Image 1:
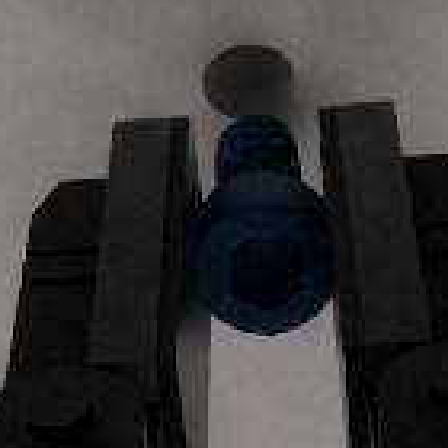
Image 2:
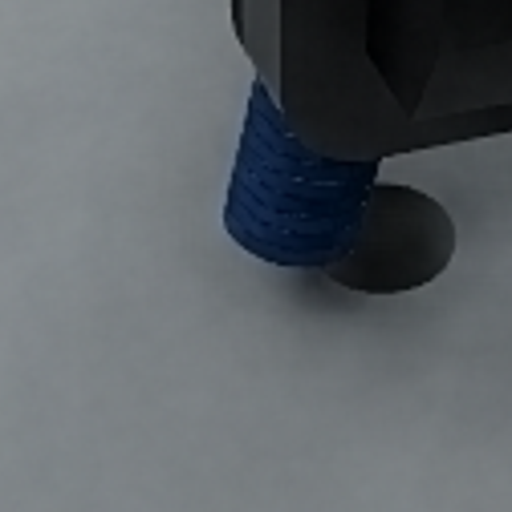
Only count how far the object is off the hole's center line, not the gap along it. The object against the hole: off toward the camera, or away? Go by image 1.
away
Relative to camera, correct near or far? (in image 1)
Near
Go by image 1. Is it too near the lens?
No
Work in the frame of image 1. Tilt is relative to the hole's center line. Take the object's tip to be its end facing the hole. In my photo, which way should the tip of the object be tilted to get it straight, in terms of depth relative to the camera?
Toward the camera
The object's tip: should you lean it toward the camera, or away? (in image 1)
toward
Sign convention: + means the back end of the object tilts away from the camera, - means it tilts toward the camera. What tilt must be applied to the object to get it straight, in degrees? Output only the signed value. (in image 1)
+17
